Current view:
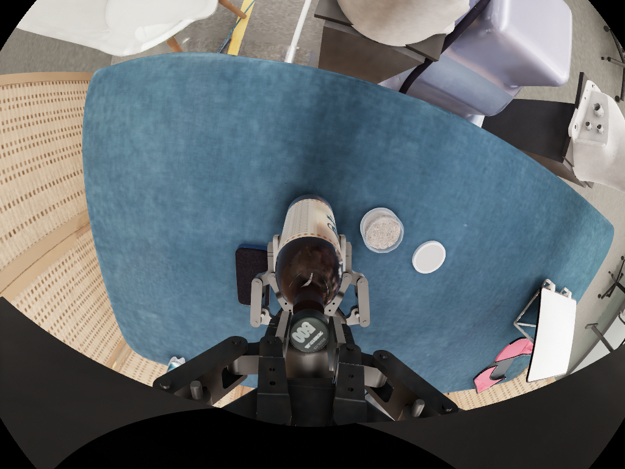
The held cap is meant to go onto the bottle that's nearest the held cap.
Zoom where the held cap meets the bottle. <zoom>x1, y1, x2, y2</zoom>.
<zoom>250, 270, 350, 370</zoom>
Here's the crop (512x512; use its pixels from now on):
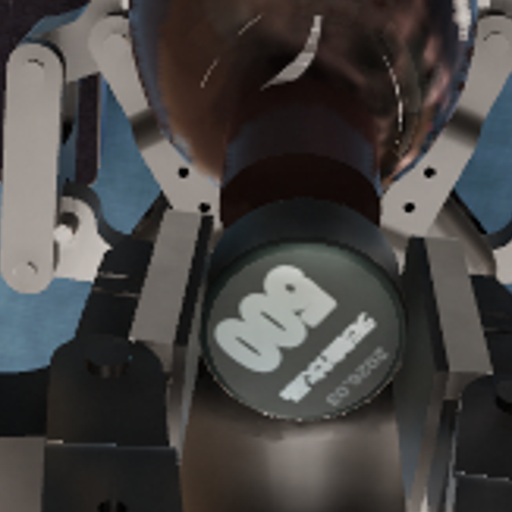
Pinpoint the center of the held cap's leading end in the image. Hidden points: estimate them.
[303, 286]
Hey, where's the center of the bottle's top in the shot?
[300, 213]
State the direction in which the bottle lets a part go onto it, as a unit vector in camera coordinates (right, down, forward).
[0.00, -0.45, 0.90]
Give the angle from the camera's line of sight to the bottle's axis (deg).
44°
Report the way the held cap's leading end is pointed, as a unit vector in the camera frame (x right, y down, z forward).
[-0.01, -0.08, 1.00]
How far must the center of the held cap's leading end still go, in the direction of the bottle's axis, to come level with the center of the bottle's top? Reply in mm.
11 mm
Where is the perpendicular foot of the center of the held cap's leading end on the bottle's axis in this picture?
[299, 265]
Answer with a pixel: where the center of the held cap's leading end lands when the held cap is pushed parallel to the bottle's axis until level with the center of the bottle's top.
[304, 234]
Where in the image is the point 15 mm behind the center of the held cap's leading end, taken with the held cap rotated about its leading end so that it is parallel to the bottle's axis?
[302, 365]
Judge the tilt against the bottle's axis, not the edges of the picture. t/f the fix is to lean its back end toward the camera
false
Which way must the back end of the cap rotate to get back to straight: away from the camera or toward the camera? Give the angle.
Away from the camera, 22°
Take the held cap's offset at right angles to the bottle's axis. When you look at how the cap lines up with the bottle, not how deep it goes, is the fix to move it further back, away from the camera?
No
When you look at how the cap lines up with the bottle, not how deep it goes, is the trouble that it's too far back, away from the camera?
Yes
